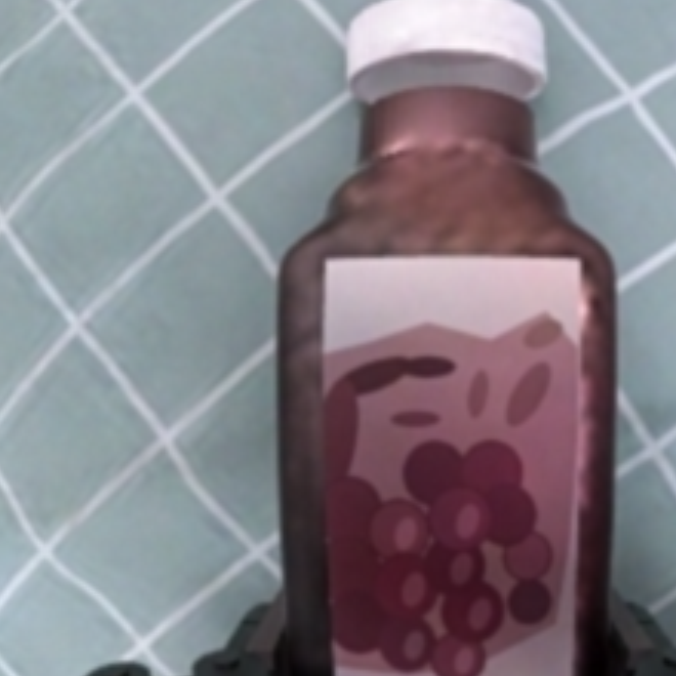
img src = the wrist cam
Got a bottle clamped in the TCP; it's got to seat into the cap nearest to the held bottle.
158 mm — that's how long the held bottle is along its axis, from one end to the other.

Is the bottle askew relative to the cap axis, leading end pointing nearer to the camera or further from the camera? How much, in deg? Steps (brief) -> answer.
If it were straight, the bottle would be seen about 74° from end-on
It's seen about 64° from end-on
Its rear end leans 74 - 64 = 10° nearer to the camera, so its leading end points further from the camera
Final answer: further, 10 deg
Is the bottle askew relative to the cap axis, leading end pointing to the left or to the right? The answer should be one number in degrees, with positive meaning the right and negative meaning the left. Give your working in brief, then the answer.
Leading end at [447, 124]
50 mm back along its center line: [448, 360]
If it were straight, that would be at [450, 361]
The difference has a component of 2.1 px to the left
At about 5.05 px/mm, that's 2.1 / 5.05 = 0.4 mm
Its rear end leans asin(0.4 / 50) = 0° that way
Final answer: 0
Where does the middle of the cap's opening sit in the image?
[446, 85]
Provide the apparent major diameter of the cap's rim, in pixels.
178 px
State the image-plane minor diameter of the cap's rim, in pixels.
56 px
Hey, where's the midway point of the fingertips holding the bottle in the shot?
[448, 625]
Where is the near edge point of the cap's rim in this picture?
[446, 53]
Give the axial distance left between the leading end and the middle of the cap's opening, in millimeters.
9.6 mm
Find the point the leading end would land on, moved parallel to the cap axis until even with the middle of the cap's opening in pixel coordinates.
[446, 82]
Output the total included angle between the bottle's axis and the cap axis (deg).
9 deg
